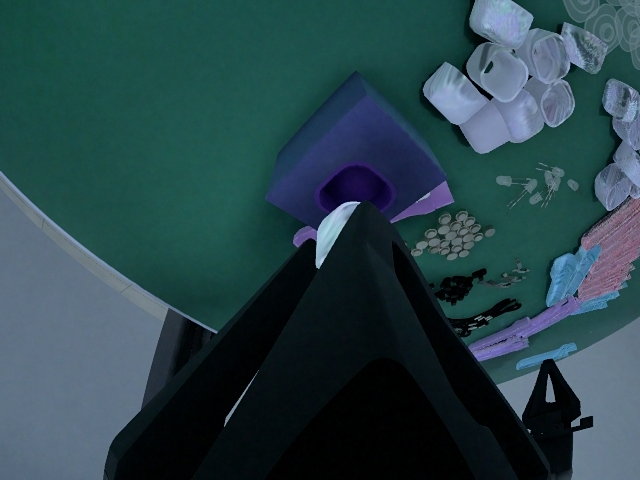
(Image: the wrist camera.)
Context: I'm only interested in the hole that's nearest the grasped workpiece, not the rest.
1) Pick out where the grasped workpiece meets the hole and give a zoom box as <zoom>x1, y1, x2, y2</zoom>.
<zoom>280, 140, 430, 290</zoom>
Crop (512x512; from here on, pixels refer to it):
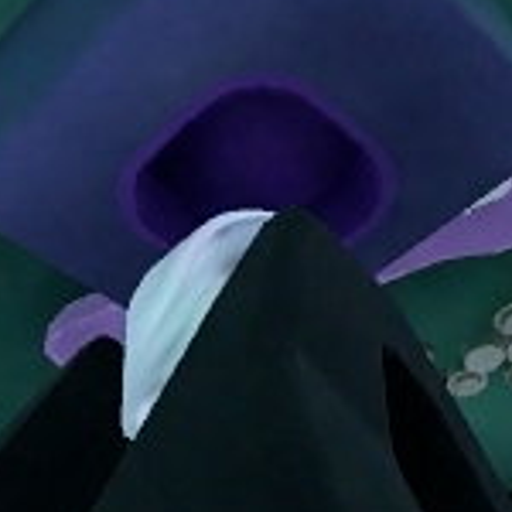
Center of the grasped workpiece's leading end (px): (245, 282)
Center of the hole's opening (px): (258, 193)
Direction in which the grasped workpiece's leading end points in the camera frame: [0.01, -0.73, 0.68]
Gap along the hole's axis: 13.1 mm
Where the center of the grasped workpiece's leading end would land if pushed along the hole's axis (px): (237, 196)
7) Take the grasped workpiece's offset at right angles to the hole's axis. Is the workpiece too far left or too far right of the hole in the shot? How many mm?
Left, 2.2 mm
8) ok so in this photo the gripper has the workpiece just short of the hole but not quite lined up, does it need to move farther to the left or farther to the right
farther to the right
